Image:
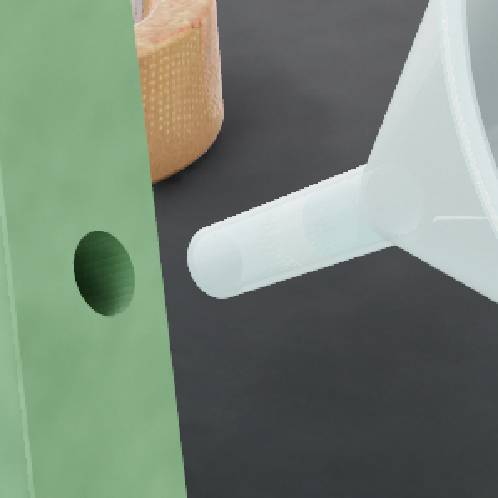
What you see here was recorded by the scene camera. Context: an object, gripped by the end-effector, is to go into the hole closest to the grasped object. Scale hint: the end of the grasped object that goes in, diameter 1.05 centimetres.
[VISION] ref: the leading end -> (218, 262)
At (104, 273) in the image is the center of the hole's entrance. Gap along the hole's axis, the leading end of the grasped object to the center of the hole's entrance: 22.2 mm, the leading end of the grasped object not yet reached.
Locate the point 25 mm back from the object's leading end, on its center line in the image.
(325, 224)
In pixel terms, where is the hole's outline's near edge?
(75, 281)
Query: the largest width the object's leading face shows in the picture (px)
74
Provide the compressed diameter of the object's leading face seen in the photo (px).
59
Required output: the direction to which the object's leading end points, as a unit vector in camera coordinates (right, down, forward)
[-0.57, 0.23, 0.79]
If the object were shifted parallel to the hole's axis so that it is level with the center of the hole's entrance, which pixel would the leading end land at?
(102, 293)
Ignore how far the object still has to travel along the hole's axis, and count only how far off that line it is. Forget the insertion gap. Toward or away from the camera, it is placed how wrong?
Too much toward the camera
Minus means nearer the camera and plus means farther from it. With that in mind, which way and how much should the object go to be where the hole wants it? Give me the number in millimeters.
+1.4 mm
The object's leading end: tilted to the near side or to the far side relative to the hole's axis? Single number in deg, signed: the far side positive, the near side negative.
13
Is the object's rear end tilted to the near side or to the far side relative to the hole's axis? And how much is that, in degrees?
13 degrees to the near side
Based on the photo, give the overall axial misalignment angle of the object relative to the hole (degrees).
13
